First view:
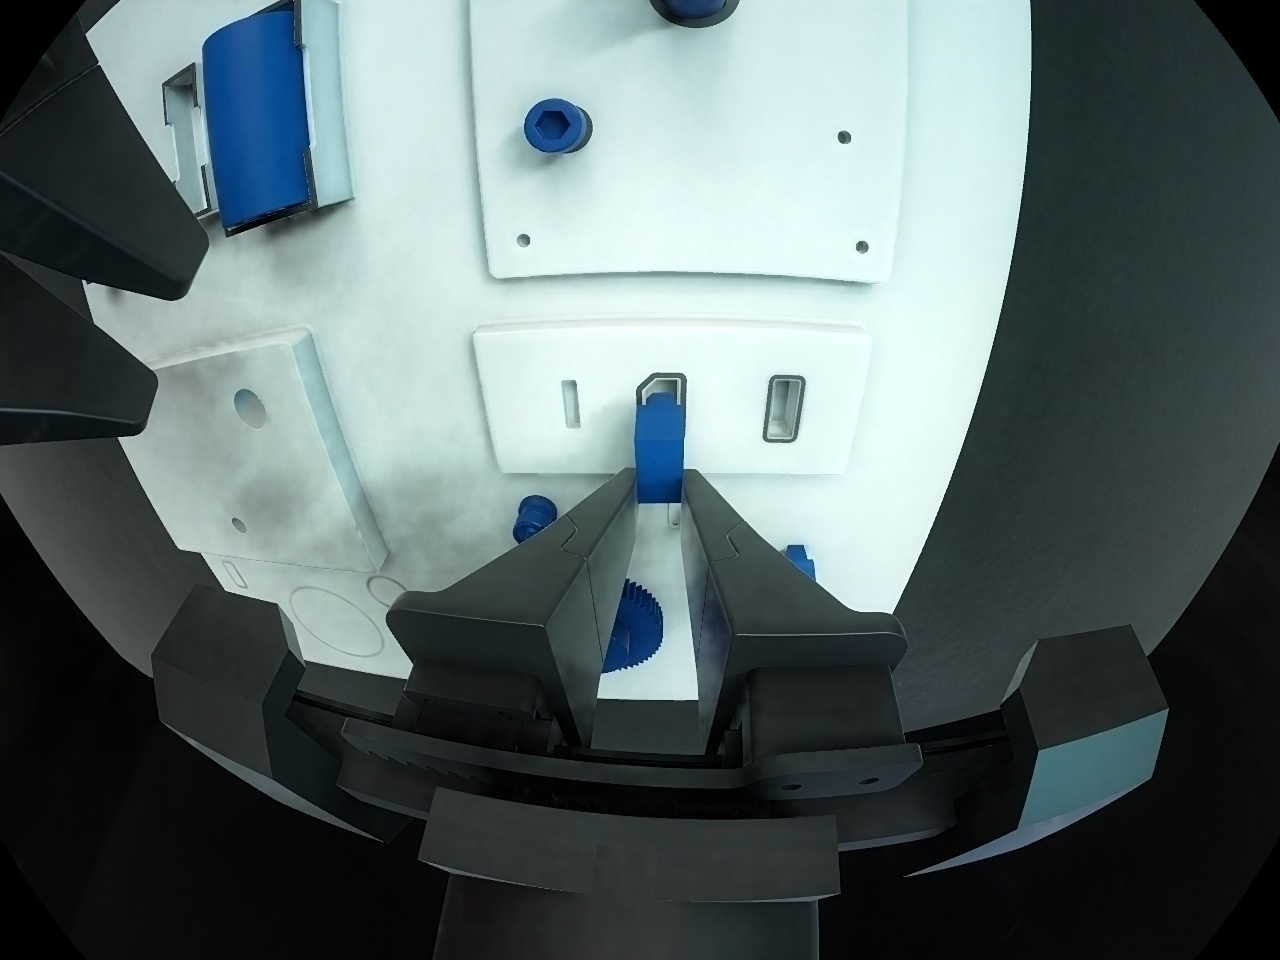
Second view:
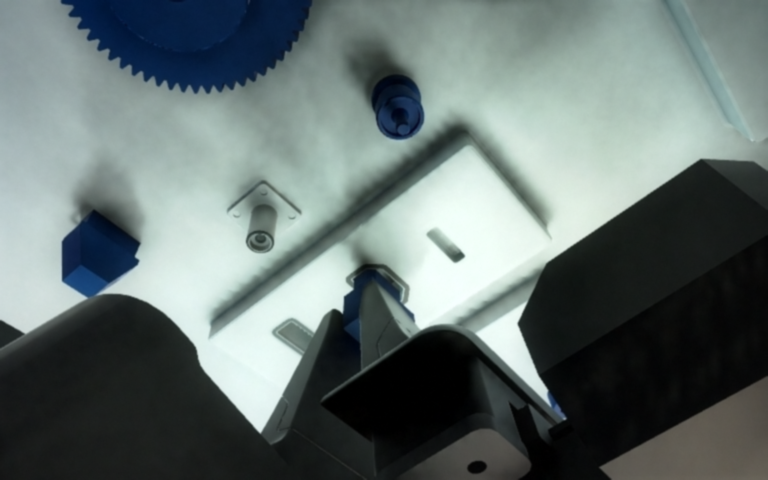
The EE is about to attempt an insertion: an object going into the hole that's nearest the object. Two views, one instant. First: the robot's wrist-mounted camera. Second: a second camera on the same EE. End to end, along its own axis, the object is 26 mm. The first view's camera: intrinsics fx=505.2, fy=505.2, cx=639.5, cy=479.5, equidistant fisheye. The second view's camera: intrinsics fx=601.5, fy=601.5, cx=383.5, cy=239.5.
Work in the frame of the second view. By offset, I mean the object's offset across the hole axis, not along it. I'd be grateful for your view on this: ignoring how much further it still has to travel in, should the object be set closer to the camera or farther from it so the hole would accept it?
farther
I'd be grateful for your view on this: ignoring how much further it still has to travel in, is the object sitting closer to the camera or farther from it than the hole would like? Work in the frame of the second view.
closer
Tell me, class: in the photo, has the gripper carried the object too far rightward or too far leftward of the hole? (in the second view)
It has carried it too far leftward.
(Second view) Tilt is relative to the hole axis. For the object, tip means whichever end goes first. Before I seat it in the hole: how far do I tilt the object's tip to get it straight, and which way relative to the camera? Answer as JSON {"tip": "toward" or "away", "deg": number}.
{"tip": "toward", "deg": 4}
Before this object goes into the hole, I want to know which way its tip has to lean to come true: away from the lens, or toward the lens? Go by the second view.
Toward the lens
